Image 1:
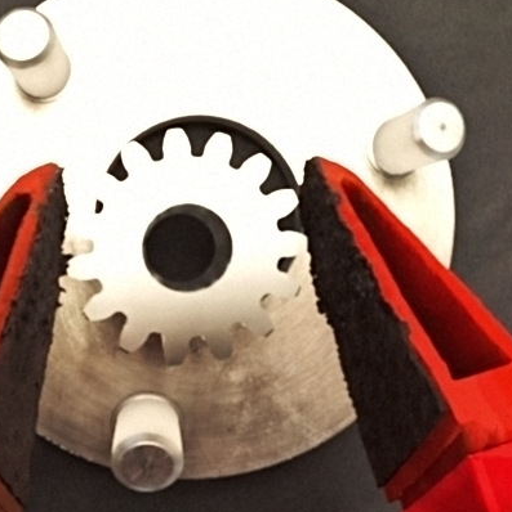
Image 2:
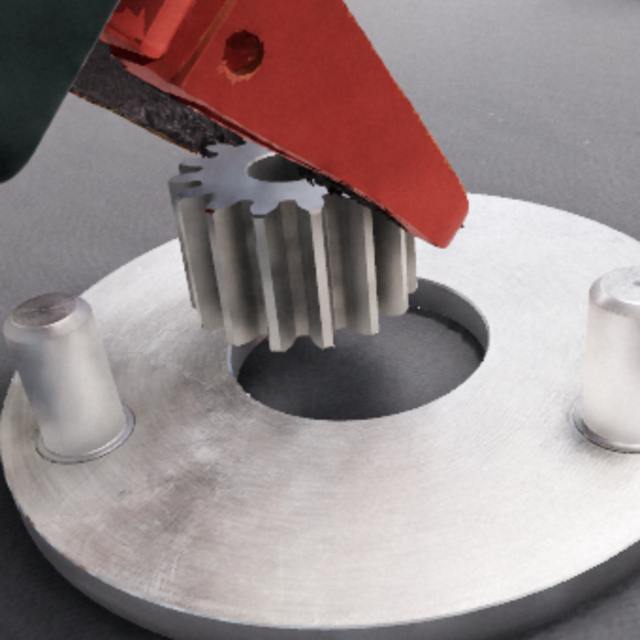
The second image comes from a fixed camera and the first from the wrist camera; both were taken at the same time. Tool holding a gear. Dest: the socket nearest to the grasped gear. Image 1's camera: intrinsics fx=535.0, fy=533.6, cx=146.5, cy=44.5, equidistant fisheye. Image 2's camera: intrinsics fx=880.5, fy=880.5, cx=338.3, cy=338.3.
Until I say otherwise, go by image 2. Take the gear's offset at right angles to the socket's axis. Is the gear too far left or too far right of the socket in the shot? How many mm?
Left, 9 mm

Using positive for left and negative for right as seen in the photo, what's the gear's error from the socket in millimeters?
+9 mm

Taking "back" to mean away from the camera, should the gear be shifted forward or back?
forward

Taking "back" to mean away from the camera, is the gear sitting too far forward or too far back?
too far back

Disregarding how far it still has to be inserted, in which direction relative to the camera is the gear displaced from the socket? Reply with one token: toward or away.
away

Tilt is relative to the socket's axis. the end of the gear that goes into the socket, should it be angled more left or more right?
right
